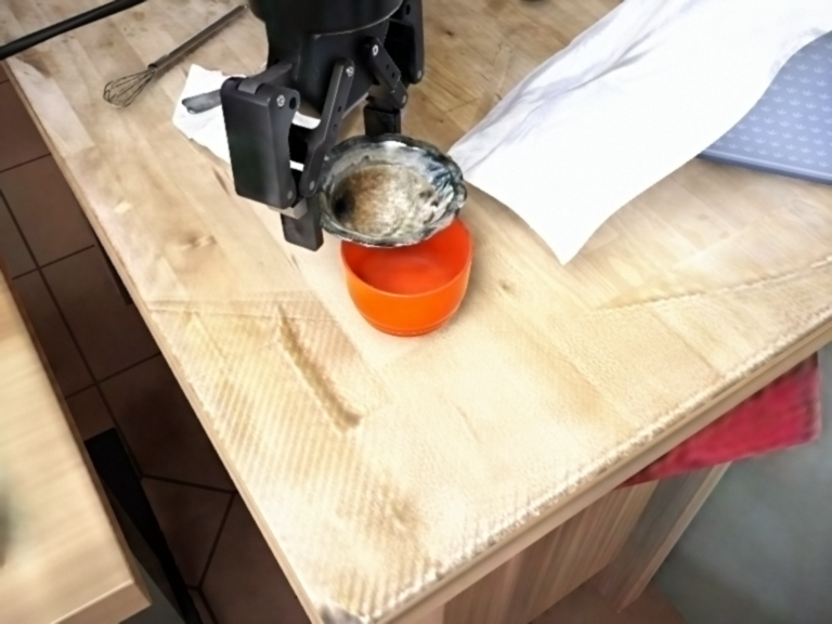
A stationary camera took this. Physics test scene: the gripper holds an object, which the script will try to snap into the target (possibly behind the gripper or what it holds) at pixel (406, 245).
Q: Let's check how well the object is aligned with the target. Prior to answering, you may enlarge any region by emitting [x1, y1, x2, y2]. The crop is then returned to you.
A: [190, 90, 510, 410]
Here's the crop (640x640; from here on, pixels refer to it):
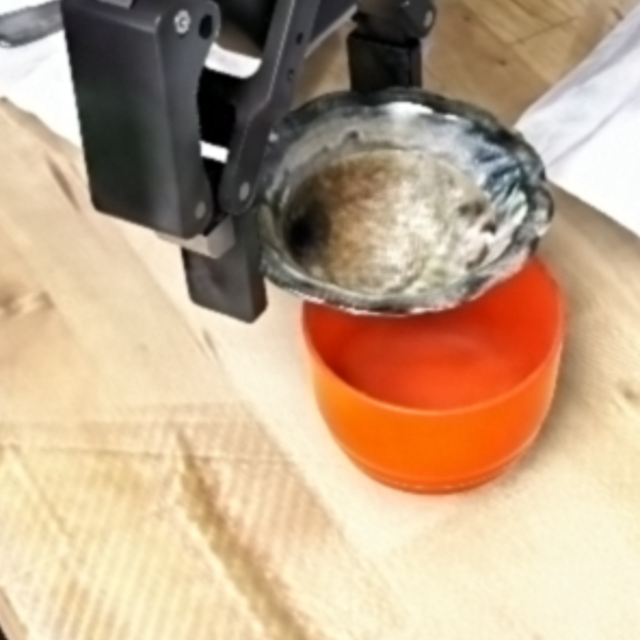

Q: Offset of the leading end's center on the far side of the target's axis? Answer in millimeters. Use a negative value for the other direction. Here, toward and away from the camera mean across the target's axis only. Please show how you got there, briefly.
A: Leading end at (390, 265), target at (433, 311)
Gap along the axis ≈ 0.7 mm
Pushed straight in, it lands at (390, 267)
Its miss has a component of 44.3 px away from the camera
Scale that way ≈ 2.54 px/mm
Offset = 44.3 / 2.54 = 17.4 mm
So: 17.4

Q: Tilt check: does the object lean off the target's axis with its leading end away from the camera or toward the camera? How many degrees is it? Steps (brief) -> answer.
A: If it were straight, the object would be seen about 45° from end-on
It's seen about 45° from end-on
Its rear end leans 45 - 45 = 0°
So: 0 deg
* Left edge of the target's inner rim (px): (307, 312)
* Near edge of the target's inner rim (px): (435, 408)
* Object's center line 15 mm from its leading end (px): (390, 227)
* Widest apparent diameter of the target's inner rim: 249 px
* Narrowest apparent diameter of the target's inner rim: 184 px
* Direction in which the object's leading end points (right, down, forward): [-0.03, 0.63, 0.78]
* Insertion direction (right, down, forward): [-0.01, 0.62, 0.79]
